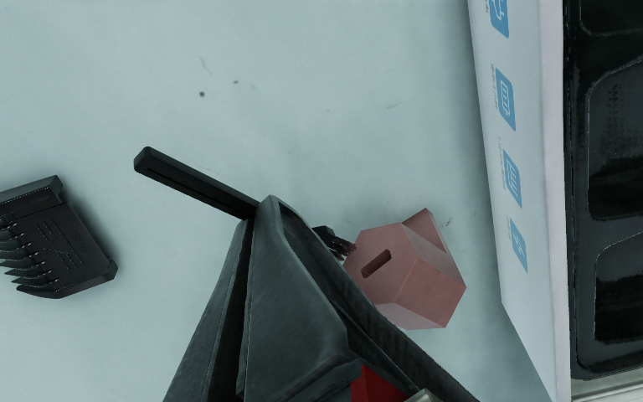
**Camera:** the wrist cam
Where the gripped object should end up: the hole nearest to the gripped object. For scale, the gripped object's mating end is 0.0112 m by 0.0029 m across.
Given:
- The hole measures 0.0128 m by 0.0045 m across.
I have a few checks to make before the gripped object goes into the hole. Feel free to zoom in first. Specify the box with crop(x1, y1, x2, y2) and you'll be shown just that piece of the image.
crop(290, 180, 420, 310)
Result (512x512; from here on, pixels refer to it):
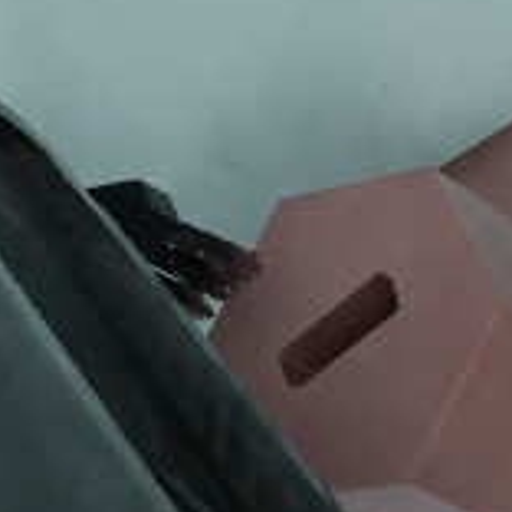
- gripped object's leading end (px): [219, 300]
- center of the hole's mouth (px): [338, 330]
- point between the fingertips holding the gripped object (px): [1, 223]
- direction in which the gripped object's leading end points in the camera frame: [0.65, 0.37, 0.67]
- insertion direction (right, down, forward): [0.65, 0.40, 0.64]
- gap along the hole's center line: 0.0057 m
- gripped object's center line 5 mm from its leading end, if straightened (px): [182, 280]
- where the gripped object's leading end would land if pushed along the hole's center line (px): [259, 322]
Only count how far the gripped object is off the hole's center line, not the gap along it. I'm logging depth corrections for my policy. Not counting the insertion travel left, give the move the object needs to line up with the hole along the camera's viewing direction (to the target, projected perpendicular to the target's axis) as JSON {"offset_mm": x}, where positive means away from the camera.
{"offset_mm": -8.6}
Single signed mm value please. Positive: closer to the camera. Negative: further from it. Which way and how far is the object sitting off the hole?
-8.6
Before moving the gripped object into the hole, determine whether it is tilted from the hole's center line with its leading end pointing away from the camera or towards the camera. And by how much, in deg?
away, 2 degrees
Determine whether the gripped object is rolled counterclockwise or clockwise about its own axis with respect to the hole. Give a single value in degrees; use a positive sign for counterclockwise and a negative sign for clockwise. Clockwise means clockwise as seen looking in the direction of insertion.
-2
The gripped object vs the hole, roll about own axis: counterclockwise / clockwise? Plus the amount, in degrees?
clockwise, 2 degrees
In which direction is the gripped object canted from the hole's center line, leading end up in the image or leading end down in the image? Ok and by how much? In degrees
up, 2 degrees
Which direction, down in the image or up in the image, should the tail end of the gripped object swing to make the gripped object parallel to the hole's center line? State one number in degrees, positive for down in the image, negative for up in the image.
-2
